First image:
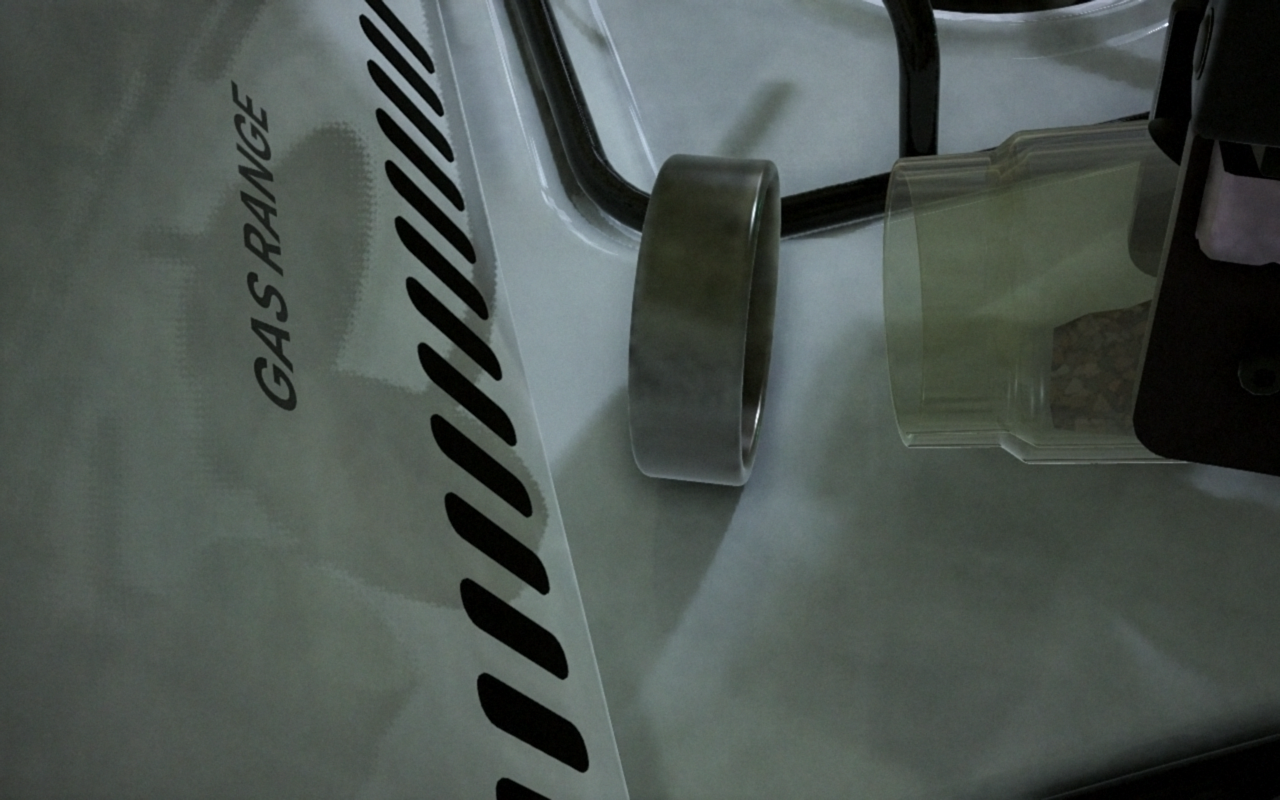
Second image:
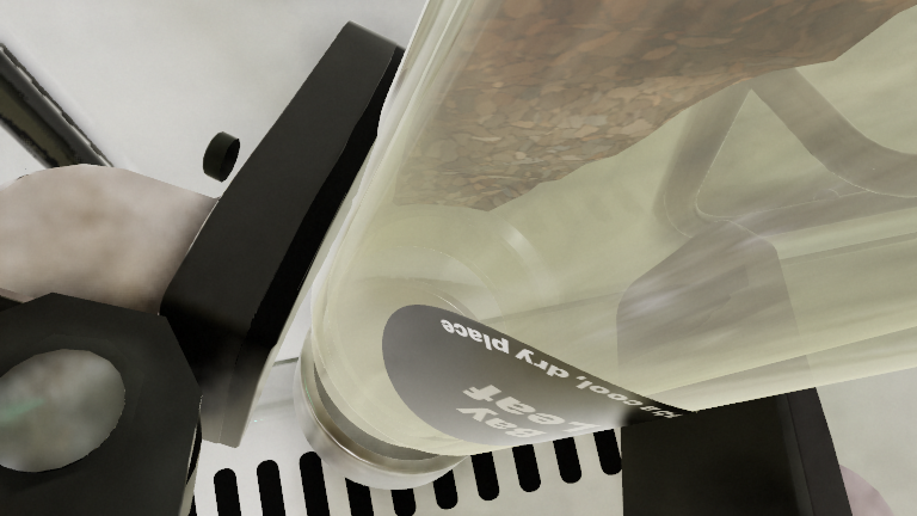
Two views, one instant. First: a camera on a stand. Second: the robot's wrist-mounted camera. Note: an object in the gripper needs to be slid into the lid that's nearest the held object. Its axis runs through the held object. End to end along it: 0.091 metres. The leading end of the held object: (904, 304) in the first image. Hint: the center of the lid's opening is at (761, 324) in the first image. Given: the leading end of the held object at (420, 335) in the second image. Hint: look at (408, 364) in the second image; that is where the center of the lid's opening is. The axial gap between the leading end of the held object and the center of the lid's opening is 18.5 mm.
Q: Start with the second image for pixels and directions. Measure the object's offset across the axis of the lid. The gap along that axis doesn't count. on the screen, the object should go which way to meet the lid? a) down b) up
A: b
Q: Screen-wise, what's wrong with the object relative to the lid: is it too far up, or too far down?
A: It's too far down on the screen.
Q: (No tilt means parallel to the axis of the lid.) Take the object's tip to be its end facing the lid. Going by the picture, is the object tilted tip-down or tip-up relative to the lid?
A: tip-up
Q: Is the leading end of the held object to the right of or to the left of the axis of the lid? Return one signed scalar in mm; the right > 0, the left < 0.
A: -2.9
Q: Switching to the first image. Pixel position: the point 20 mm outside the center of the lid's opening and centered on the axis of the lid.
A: (913, 337)
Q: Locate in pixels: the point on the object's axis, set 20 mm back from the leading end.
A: (1062, 296)
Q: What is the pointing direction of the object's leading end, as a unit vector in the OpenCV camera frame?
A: [-0.95, 0.03, 0.32]
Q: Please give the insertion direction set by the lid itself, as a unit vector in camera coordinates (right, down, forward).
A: [-0.98, -0.09, 0.17]
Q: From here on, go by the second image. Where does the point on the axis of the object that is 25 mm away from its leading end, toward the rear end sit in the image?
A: (477, 287)
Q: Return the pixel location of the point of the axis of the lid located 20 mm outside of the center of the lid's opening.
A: (439, 318)
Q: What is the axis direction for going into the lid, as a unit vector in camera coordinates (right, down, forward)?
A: [-0.35, 0.56, 0.75]
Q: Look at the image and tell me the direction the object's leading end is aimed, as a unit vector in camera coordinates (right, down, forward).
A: [-0.38, 0.39, 0.84]
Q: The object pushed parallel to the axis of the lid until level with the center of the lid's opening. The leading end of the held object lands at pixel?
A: (393, 376)
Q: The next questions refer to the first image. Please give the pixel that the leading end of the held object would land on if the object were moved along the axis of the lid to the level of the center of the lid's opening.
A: (764, 292)
